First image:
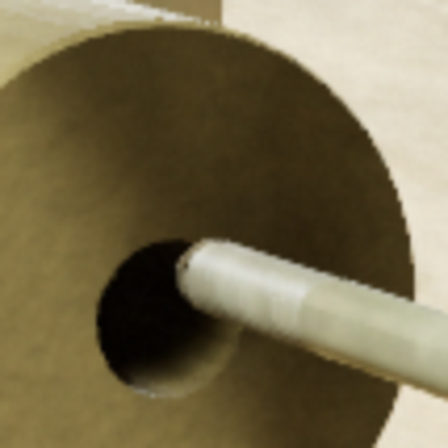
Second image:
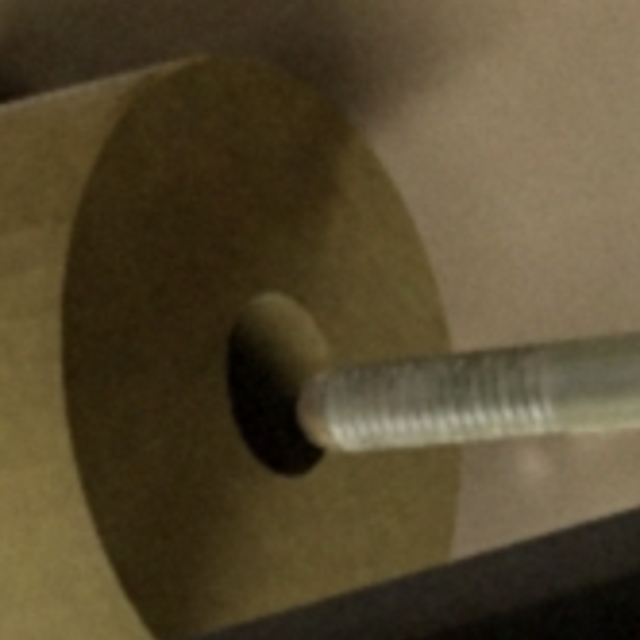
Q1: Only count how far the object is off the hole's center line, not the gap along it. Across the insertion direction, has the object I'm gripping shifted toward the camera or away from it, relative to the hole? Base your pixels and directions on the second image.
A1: It has shifted toward the camera.
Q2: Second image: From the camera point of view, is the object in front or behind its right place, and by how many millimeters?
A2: In front, 3.5 mm
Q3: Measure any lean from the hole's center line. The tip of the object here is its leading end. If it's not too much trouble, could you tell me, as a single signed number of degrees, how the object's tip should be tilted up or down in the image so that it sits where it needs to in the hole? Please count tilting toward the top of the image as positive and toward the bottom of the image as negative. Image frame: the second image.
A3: -3°
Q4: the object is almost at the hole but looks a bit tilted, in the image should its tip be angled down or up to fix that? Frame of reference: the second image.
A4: its tip should be angled down.
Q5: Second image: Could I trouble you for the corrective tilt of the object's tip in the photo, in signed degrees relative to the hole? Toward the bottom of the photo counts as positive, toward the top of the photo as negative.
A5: +3°
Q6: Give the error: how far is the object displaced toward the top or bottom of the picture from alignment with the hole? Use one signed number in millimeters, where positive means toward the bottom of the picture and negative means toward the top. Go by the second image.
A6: +1.7 mm
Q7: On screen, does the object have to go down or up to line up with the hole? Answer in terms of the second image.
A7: Up
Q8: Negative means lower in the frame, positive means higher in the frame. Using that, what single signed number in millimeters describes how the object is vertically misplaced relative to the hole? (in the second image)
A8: -1.7 mm
